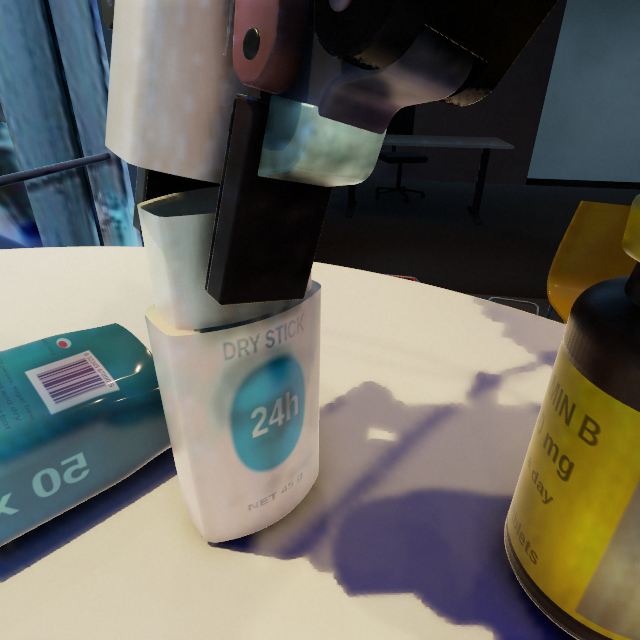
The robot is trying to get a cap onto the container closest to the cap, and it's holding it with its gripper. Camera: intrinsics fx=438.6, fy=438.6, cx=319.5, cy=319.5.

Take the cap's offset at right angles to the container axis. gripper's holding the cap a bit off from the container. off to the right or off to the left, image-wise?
to the left
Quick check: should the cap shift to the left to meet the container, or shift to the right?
It should shift to the right.
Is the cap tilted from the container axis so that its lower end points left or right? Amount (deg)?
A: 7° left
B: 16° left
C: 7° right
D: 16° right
B
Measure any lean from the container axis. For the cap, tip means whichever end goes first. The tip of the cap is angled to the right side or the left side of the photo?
It is angled to the left side.
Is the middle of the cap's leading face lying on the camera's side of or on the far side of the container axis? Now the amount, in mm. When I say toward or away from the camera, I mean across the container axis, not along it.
1.3 mm to the camera's side
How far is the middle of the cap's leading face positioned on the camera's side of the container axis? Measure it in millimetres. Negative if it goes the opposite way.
+1.3
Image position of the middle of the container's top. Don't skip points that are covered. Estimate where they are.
(230, 196)
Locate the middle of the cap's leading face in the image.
(221, 169)
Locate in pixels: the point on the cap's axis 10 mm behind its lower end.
(229, 122)
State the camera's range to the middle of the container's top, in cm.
10.9 cm
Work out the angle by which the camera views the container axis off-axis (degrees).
78
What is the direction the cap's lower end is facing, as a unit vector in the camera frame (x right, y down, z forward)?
[-0.27, 0.86, 0.42]
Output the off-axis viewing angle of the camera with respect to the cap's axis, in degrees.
80
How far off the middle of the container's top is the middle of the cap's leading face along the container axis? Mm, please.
6.3 mm
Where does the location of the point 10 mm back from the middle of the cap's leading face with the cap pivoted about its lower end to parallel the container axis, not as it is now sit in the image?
(216, 120)
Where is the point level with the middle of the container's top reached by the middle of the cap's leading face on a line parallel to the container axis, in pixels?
(223, 198)
